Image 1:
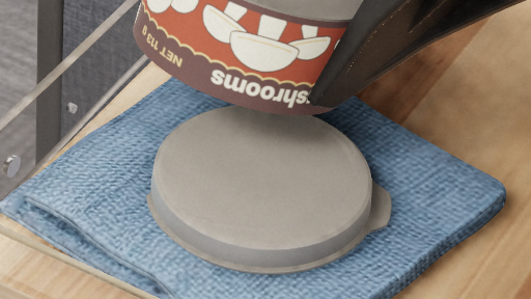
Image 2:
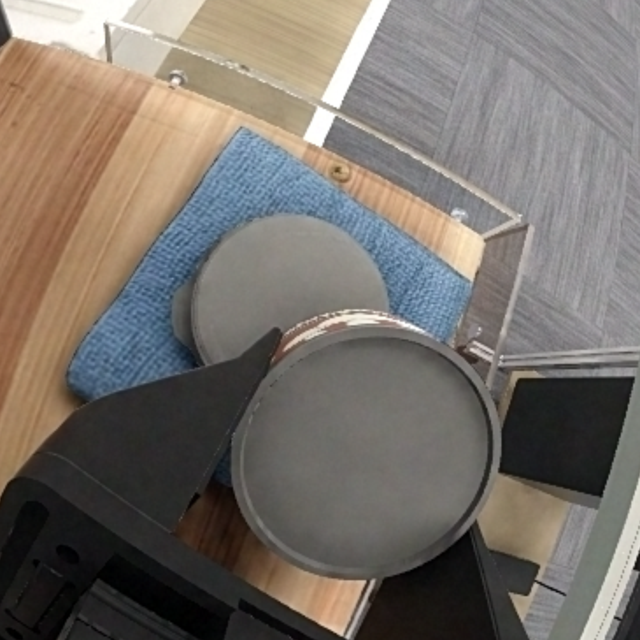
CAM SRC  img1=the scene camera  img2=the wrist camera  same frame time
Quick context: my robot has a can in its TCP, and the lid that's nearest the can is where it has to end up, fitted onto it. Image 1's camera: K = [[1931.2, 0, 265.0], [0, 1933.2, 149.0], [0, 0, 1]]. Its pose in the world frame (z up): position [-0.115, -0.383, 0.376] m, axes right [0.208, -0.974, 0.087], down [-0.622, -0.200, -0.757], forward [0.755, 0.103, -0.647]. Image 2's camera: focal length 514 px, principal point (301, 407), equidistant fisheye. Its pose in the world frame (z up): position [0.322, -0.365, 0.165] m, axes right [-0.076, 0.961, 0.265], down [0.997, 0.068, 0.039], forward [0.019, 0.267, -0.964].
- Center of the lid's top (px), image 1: (263, 171)
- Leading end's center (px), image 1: (239, 59)
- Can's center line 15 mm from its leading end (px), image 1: (255, 13)
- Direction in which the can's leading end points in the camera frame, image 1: [-0.31, 0.86, 0.41]
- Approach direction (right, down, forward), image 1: [-0.09, 0.76, 0.65]
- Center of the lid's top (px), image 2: (297, 310)
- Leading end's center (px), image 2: (352, 422)
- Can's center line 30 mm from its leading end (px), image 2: (371, 466)
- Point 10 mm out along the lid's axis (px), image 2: (306, 305)
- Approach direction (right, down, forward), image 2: [-0.26, -0.04, 0.96]
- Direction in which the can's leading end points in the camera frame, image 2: [-0.06, -0.31, 0.95]
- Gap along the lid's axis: 13 mm
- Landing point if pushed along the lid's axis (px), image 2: (337, 419)
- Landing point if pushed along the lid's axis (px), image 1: (236, 93)
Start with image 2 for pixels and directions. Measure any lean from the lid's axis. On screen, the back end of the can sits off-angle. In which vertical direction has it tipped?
Down
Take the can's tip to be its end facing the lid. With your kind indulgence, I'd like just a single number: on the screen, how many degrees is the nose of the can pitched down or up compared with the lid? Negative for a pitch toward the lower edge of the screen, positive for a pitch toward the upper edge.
+14°
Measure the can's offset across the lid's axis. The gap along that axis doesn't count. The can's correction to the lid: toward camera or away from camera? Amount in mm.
Toward camera, 8 mm.
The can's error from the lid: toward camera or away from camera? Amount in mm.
Away from camera, 8 mm.
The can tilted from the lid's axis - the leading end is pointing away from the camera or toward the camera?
Away
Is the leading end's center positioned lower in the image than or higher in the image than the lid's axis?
Lower
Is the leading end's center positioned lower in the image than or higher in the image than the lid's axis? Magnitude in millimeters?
Lower, 35 mm
